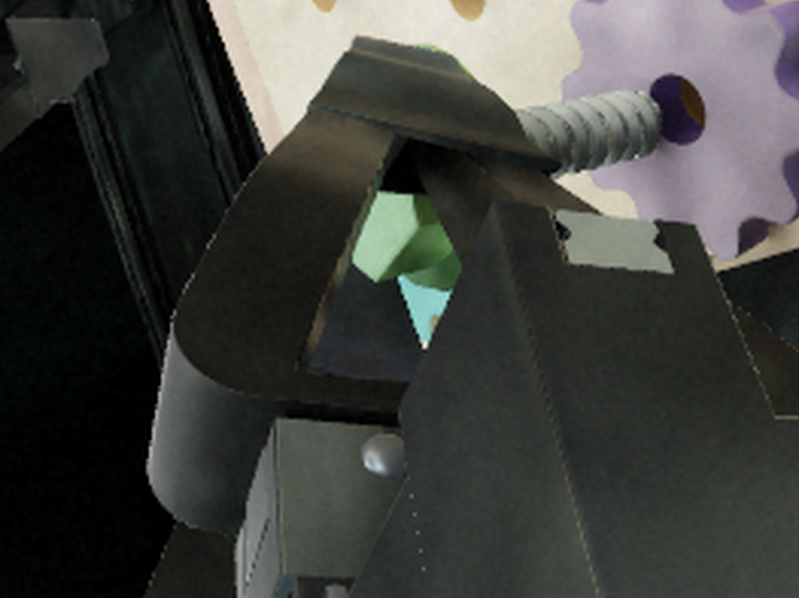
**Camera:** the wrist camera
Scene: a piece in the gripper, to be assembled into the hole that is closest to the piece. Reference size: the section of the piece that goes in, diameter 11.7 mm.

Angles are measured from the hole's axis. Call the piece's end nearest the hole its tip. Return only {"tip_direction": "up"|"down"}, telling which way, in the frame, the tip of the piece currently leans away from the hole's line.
{"tip_direction": "down"}
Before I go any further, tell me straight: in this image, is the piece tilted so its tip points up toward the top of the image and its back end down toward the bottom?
No
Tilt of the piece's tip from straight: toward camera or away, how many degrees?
Away, 2.8°
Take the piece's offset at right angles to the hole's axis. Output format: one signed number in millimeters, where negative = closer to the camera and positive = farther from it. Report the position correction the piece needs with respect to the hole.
-7.4
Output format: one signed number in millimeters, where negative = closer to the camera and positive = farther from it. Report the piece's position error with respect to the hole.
7.4
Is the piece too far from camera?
Yes
